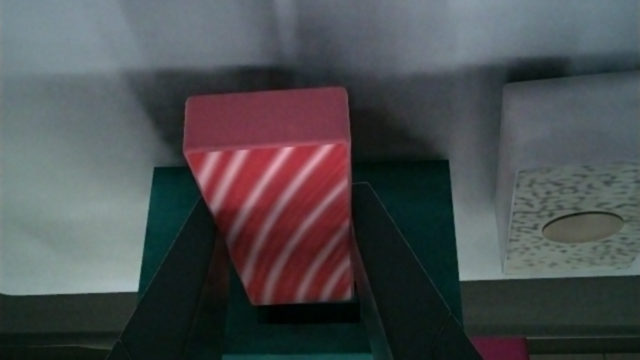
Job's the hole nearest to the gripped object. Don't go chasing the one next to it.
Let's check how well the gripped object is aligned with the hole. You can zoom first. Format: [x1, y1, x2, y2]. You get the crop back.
[210, 80, 490, 360]
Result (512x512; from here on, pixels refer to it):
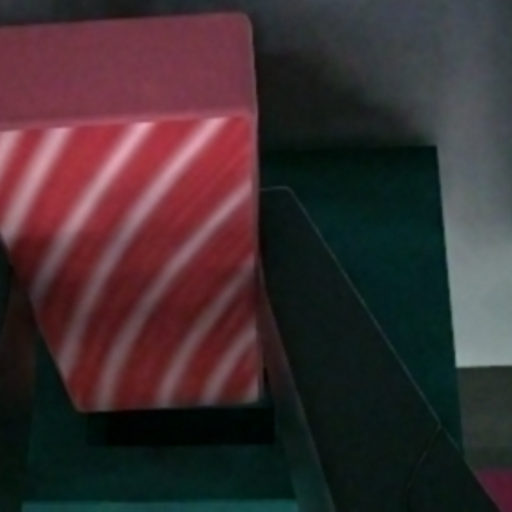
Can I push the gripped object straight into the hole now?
No. Turn the gripped object 3 degrees clockwise, as seen from its tail end. Shift the gripped object 3.2 mm towards the camera. Then slide it straight in.
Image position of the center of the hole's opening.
[180, 406]
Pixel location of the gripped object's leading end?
[168, 372]
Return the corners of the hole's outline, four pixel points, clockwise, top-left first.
[89, 369], [273, 367], [275, 444], [85, 446]
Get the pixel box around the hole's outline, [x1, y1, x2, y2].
[85, 367, 275, 446]
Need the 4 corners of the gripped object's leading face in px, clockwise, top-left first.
[75, 342], [258, 331], [263, 403], [75, 414]
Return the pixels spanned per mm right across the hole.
7.3
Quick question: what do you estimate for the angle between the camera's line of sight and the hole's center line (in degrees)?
17 degrees
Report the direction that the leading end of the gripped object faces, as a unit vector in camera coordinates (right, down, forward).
[0.05, 0.47, 0.88]
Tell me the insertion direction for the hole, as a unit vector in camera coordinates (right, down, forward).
[0.07, 0.45, 0.89]
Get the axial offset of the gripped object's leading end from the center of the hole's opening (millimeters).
5.8 mm
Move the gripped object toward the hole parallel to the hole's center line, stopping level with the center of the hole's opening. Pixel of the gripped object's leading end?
[172, 385]
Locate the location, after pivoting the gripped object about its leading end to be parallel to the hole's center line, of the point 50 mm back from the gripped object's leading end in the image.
[123, 214]
